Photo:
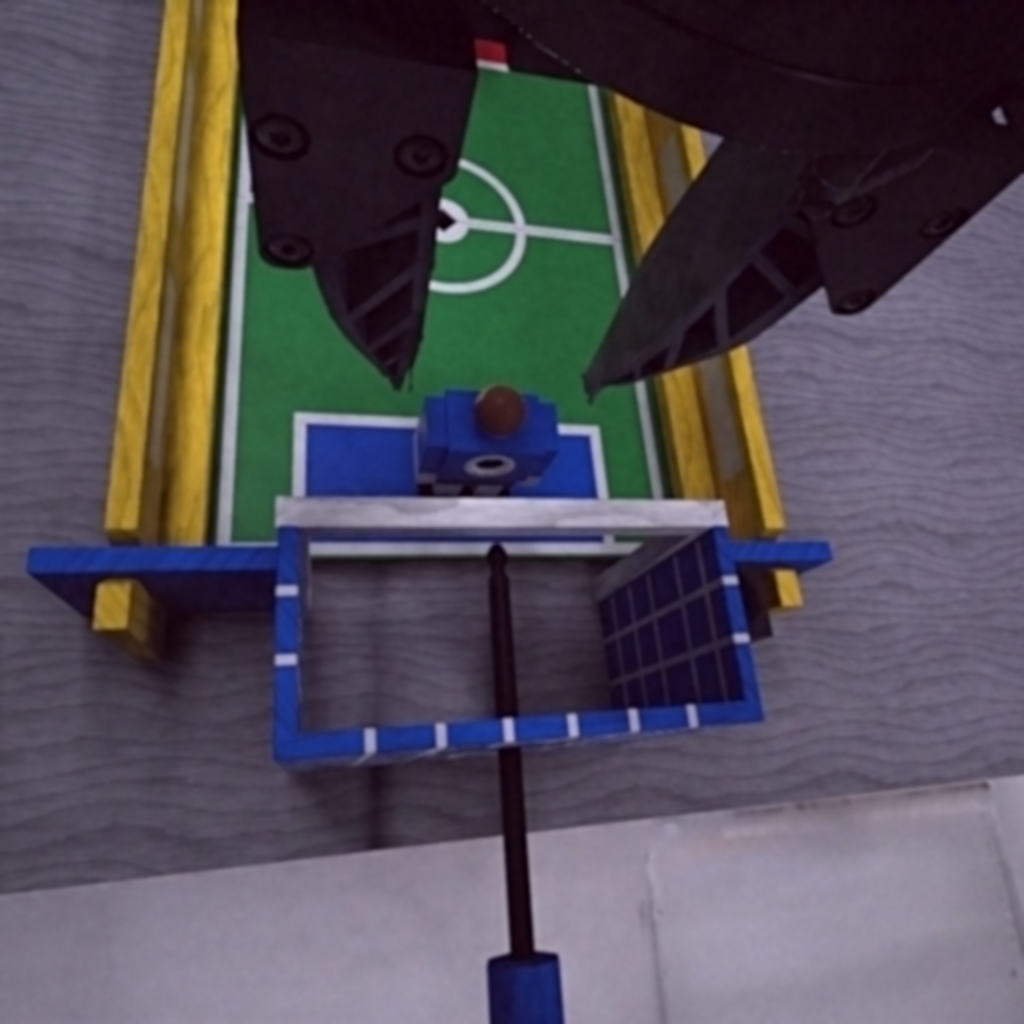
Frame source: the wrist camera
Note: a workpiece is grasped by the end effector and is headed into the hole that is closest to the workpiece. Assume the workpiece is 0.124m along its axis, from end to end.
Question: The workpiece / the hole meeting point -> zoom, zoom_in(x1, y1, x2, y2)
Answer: zoom_in(380, 410, 650, 680)
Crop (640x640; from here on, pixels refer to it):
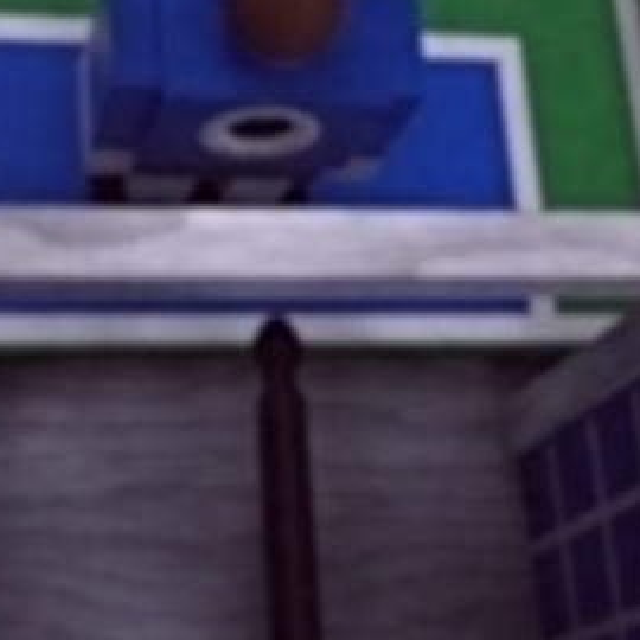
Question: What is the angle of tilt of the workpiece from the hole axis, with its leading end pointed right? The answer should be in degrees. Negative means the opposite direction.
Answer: 1
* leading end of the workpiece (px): (275, 319)
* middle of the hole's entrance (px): (260, 133)
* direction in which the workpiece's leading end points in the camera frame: [-0.07, -0.93, 0.35]
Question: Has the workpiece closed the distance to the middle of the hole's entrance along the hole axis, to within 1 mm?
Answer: no
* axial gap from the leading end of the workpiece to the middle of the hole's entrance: 19.2 mm
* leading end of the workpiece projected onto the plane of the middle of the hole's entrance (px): (261, 139)
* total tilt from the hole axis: 1°
